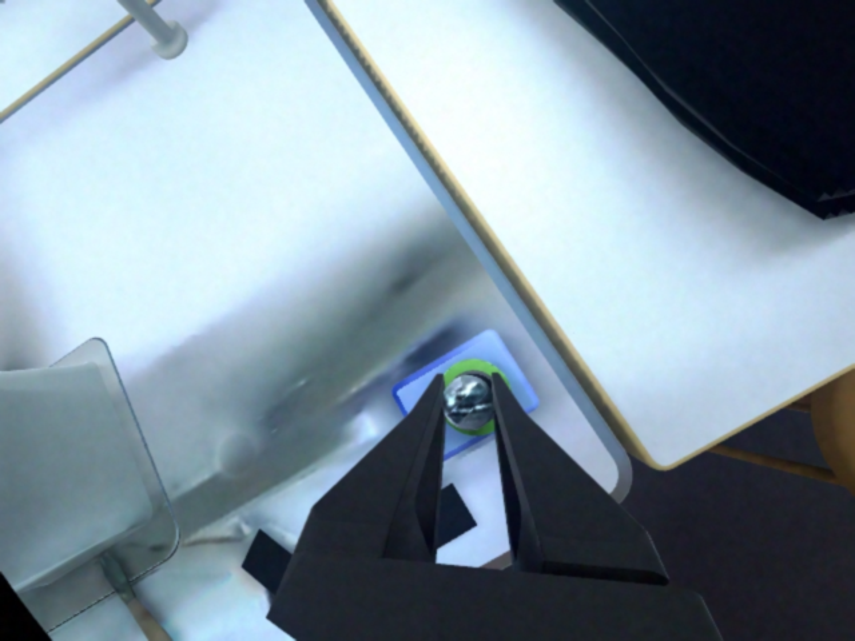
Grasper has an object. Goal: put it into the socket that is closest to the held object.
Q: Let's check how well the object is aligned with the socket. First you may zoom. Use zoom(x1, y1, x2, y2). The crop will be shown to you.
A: zoom(420, 340, 560, 480)
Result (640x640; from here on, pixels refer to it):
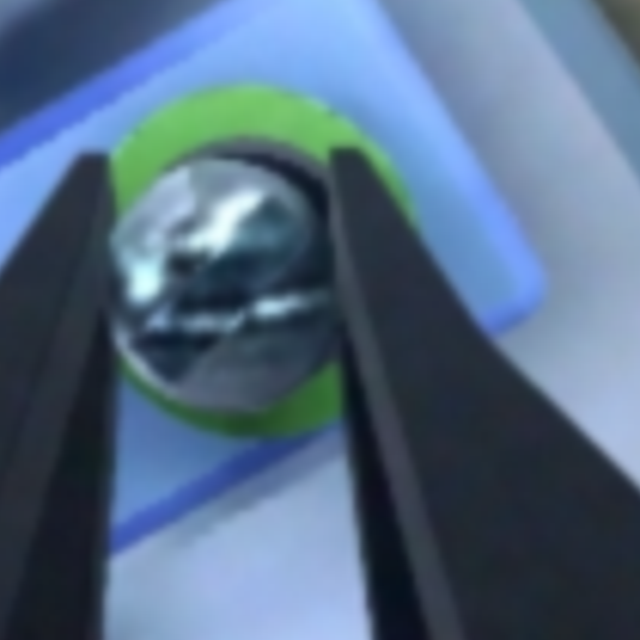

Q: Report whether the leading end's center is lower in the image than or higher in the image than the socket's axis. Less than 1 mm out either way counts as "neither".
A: neither

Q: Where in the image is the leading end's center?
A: (223, 275)

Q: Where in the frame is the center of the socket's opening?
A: (249, 262)

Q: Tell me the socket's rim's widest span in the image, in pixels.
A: 225

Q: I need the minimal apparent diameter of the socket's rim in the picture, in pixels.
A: 214

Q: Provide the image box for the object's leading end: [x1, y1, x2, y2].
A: [111, 159, 338, 393]

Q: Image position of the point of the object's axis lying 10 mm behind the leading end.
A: (221, 289)

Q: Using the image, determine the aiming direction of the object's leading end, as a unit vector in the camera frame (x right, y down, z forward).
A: [0.16, 0.15, 0.98]

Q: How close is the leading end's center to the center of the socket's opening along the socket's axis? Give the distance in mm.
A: Hard to tell from nearly end-on: probably 4 to 20 mm. A look from the side would help.

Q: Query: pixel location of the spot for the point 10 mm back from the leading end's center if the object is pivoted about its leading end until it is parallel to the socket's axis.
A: (224, 294)

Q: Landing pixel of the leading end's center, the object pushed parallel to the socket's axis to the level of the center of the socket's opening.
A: (222, 257)

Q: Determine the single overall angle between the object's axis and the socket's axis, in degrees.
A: 3
